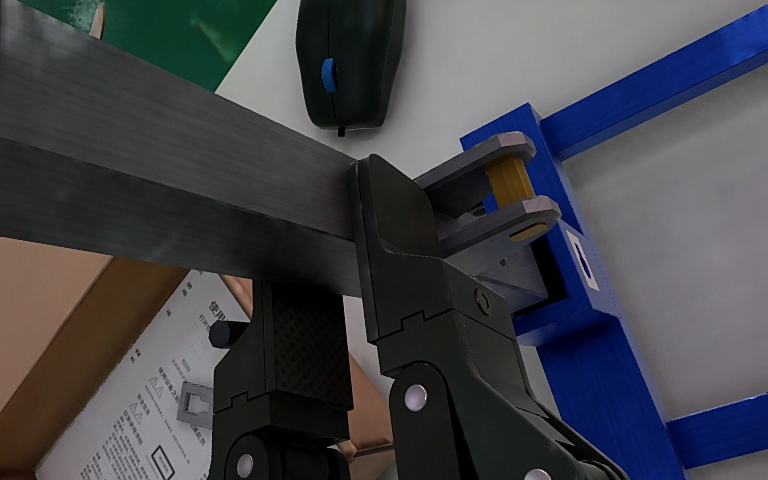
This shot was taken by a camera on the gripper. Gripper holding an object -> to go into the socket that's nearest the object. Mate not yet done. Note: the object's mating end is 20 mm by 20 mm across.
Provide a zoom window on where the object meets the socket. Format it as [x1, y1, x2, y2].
[430, 220, 610, 400]
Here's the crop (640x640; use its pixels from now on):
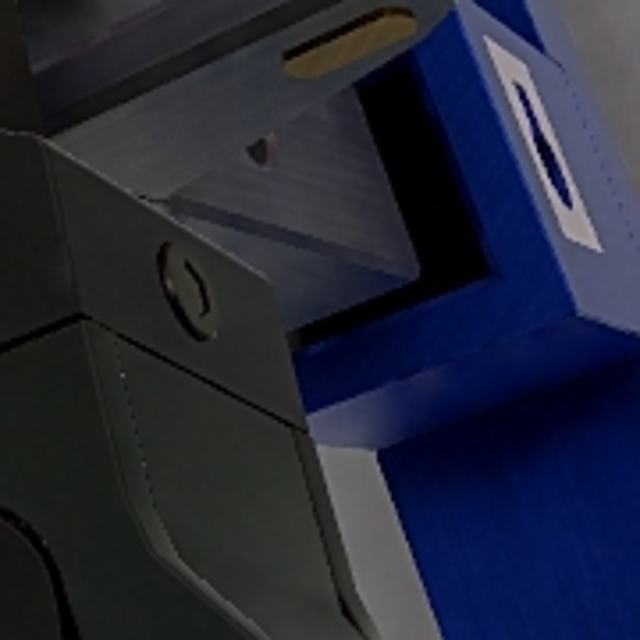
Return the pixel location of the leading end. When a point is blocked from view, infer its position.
(286, 214)
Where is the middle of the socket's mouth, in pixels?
(341, 209)
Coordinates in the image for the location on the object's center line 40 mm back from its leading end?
(77, 149)
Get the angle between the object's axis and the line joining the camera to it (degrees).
24°
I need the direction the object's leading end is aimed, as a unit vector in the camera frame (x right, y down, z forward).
[0.55, 0.17, 0.82]
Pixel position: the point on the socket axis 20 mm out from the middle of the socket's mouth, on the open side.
(266, 180)
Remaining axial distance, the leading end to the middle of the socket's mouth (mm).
4.5 mm
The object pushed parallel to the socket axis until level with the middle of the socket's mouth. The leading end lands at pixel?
(303, 220)
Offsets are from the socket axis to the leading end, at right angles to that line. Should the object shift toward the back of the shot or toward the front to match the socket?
Toward the front
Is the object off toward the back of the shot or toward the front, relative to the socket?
Toward the back
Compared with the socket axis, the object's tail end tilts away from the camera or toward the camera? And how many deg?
Away, 4°
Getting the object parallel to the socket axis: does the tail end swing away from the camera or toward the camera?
Toward
